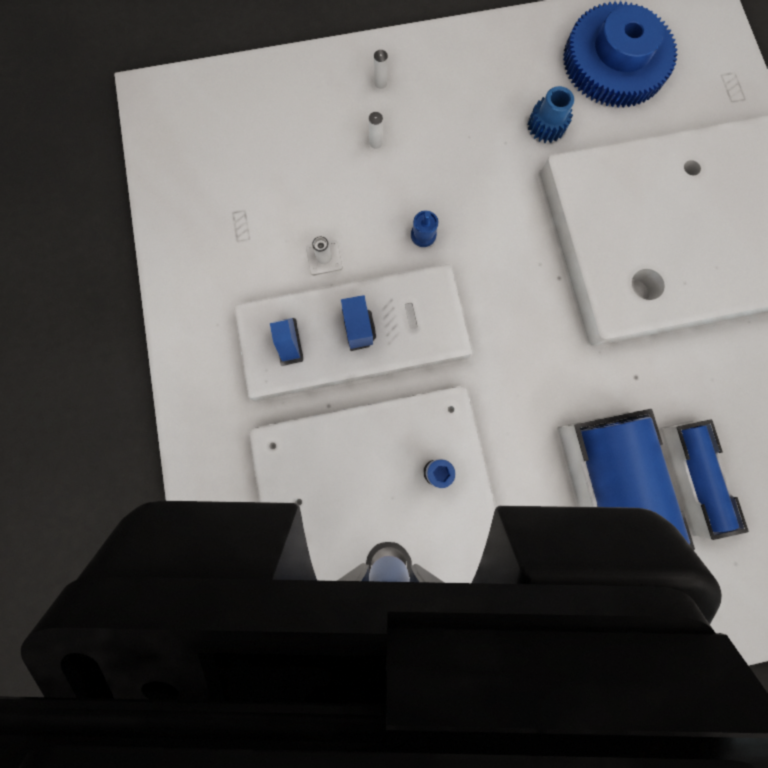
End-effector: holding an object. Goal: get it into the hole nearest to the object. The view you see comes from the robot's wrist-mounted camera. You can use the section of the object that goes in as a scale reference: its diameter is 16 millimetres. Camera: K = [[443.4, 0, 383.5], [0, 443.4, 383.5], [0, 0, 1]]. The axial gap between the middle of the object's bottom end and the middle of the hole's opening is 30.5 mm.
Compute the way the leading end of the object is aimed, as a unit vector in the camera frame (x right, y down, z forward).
[0.00, 0.19, 0.98]

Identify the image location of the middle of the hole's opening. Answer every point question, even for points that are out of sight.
(388, 566)

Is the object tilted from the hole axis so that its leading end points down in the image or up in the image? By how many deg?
down, 1°

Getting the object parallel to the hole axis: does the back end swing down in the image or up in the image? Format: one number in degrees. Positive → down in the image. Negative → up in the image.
1

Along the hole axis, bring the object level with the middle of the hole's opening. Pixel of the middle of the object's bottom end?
(387, 559)

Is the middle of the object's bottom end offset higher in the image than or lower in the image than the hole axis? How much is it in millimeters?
higher, 3.0 mm

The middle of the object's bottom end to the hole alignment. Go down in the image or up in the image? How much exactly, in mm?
down, 3.0 mm

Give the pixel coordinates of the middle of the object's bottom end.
(388, 576)

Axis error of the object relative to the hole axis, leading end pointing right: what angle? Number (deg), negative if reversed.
1

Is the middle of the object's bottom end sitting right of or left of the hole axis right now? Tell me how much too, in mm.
left, 0.6 mm
